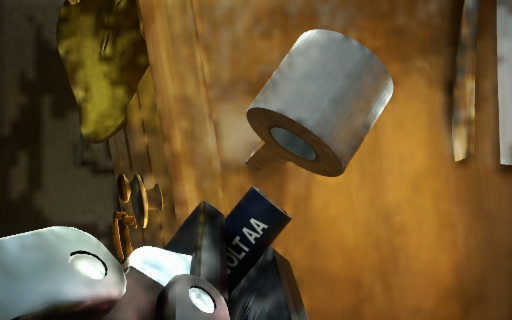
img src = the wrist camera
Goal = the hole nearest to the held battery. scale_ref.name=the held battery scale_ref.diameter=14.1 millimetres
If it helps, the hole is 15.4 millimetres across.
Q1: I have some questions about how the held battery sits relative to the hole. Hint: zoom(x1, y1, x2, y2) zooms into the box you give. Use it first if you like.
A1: zoom(160, 80, 400, 320)
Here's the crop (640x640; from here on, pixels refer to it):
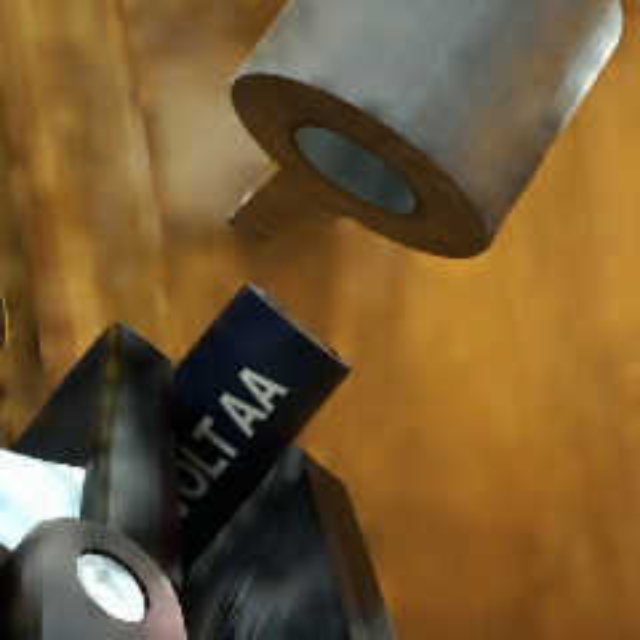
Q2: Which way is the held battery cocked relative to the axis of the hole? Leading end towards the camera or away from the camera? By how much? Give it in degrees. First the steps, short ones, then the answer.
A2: If it were straight, the held battery would be seen about 79° from end-on
It's seen about 94° from end-on
Its tail end leans 94 - 79 = 15° away from the camera, so its leading end points towards the camera
Final answer: towards, 15°
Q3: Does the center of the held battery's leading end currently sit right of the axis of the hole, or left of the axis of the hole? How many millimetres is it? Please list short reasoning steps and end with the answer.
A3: Leading end at (300, 323), hole at (354, 170)
Gap along the axis ≈ 18.6 mm
Pushed straight in, it lands at (396, 178)
Its miss has a component of 39.1 px right
Scale that way ≈ 9.28 px/mm
Offset = 39.1 / 9.28 = 4.2 mm
Final answer: right, 4.2 mm
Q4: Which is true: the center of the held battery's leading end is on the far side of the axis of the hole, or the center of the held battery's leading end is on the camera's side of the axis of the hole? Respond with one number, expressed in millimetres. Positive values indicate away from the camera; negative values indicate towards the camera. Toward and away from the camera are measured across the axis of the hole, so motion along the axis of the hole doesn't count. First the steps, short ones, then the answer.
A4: Leading end at (300, 323), hole at (354, 170)
Gap along the axis ≈ 18.6 mm
Pushed straight in, it lands at (396, 178)
Its miss has a component of 16.7 px towards the camera
Scale that way ≈ 3.07 px/mm
Offset = 16.7 / 3.07 = 5.4 mm
Final answer: -5.4
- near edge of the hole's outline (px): (366, 150)
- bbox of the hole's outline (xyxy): [296, 126, 415, 212]
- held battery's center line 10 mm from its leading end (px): (238, 399)
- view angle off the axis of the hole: 71°
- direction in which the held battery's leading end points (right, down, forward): [0.63, -0.77, -0.02]
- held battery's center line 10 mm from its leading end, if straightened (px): (246, 405)
